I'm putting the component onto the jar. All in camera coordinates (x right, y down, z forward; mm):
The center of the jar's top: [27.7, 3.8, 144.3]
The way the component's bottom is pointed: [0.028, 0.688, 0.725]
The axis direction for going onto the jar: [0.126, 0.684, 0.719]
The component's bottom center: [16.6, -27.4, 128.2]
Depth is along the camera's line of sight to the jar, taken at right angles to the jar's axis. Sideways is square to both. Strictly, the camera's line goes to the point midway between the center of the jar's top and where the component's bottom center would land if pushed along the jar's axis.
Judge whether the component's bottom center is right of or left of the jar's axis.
left
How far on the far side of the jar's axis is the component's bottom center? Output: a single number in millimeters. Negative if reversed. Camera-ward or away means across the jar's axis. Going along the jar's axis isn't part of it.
+10.8
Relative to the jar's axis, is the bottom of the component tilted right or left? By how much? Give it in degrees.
6° left
